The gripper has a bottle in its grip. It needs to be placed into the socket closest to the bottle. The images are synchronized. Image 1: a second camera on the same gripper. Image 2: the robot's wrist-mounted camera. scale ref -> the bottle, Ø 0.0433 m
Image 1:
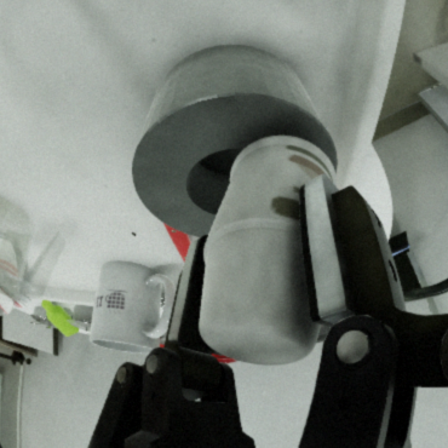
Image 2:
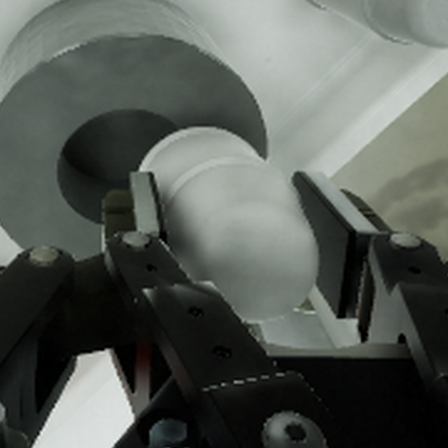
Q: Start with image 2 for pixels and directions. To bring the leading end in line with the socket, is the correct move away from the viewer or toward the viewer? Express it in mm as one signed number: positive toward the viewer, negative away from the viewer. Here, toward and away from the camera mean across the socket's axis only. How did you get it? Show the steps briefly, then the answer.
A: Image 2: leading end at [200, 192], socket at [125, 171]
Image 1: leading end at [283, 183], socket at [236, 187]
Let g be the gap along the axis, d the offset away from image 2's camera, and s the offset to the right in image 2
s ≈ 21.4 mm
In image 2 it looks 12.1 mm out along the axis: 0.53 g + 0.84 d - 0.08 s = 12.1
In image 1 it looks 18.9 mm across the axis (right is positive): 0.84 d + 0.54 s = 18.9
Solving: g = 12.2 mm, d = 8.7 mm
Answer: 8.7
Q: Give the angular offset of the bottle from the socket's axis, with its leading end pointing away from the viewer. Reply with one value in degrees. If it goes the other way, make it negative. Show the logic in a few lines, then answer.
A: Leading end at [200, 192]
50 mm back along its center line: [237, 239]
If it were straight, that would be at [246, 302]
The difference has a component of 53.8 px toward the viewer
At about 3.07 px/mm, that's 53.8 / 3.07 = 17.5 mm
Its rear end leans asin(17.5 / 50) = 20° that way, so its leading end points away from the viewer
Answer: 20
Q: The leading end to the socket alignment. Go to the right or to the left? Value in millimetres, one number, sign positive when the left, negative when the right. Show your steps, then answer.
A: Leading end at [200, 192], socket at [125, 171]
Gap along the axis ≈ 12.2 mm
Pushed straight in, it lands at [192, 172]
Its miss has a component of 62.9 px to the right
Scale that way ≈ 2.94 px/mm
Offset = 62.9 / 2.94 = 21.4 mm
Answer: 21.4
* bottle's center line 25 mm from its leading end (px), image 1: [276, 224]
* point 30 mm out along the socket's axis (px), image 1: [241, 242]
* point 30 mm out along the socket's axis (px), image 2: [138, 223]
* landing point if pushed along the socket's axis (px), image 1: [277, 163]
